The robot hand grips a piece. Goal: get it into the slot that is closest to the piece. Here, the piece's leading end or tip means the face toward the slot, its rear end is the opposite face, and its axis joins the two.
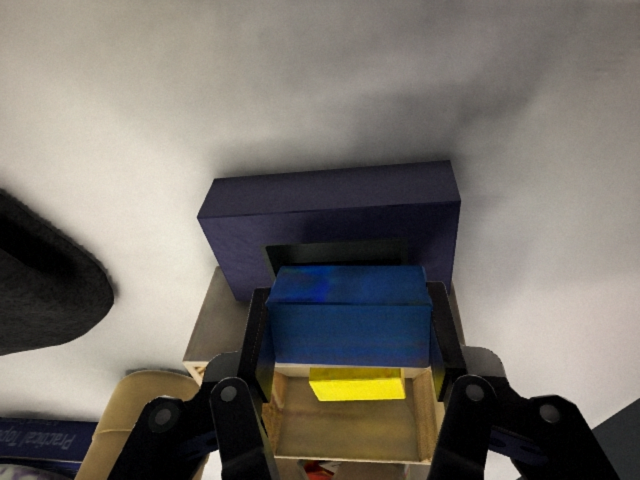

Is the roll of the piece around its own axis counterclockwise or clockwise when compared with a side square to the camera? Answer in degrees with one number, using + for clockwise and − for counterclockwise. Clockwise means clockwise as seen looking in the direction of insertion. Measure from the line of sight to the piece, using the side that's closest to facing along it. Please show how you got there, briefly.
Across its leading end, its midline runs from (284, 293) to (423, 295)
Square to the camera, that would run from (283, 287) to (422, 302)
So it's rolled about 7° counterclockwise
Final answer: -7

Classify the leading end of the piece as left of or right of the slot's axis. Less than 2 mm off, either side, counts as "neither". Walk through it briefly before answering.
Leading end at (352, 294), slot at (335, 265)
Gap along the axis ≈ 16.1 mm
Pushed straight in, it lands at (352, 266)
Its miss has a component of 17.2 px right
Scale that way ≈ 2.19 px/mm
Offset = 17.2 / 2.19 = 7.9 mm
Final answer: Right

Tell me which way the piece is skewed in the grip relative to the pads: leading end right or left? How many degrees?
3 deg right

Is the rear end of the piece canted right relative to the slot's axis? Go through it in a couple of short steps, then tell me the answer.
Leading end at (352, 294)
20 mm back along its center line: (349, 323)
If it were straight, that would be at (350, 334)
The difference has a component of 2.3 px left
At about 2.59 px/mm, that's 2.3 / 2.59 = 0.9 mm
Its rear end leans asin(0.9 / 20) = 3° that way, so its leading end points right
Final answer: No

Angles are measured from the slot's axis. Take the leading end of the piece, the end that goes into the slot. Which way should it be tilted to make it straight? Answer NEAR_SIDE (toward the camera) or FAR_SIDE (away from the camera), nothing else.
NEAR_SIDE

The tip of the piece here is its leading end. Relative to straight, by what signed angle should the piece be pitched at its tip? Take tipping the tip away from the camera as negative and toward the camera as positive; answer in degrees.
+18°

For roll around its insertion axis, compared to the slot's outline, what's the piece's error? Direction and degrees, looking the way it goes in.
Clockwise 2°

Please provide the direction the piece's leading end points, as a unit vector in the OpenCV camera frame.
[0.13, -0.43, 0.89]
